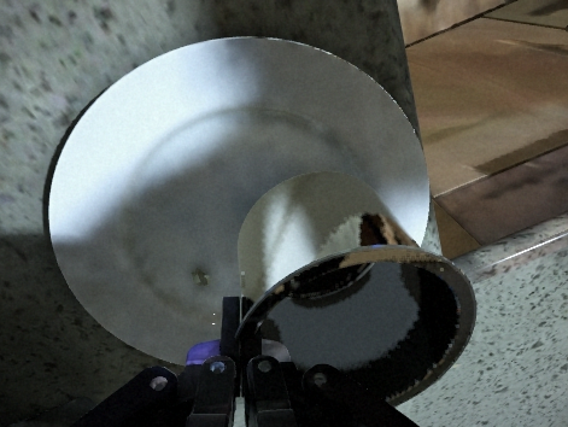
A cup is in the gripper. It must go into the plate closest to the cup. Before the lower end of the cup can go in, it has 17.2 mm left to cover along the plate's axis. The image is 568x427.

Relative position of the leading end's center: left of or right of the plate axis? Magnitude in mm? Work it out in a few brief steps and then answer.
Leading end at (313, 238), plate at (254, 243)
Gap along the axis ≈ 17.2 mm
Pushed straight in, it lands at (306, 223)
Its miss has a component of 55.4 px right
Scale that way ≈ 1.66 px/mm
Offset = 55.4 / 1.66 = 33.4 mm
Answer: 33.4 mm right
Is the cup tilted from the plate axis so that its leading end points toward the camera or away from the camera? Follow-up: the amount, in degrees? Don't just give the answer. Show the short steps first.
If it were straight, the cup would be seen about 35° from end-on
It's seen about 36° from end-on
Its back end leans 36 - 35 = 1° away from the camera, so its leading end points toward the camera
Answer: 1° toward
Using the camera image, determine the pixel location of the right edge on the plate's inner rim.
(420, 189)
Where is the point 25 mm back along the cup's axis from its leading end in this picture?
(324, 264)
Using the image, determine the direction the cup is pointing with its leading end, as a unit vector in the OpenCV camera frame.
[-0.19, -0.53, 0.83]
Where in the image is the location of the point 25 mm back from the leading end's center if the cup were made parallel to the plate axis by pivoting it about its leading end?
(324, 263)
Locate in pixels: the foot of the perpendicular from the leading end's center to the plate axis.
(258, 259)
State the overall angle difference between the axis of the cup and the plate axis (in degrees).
2
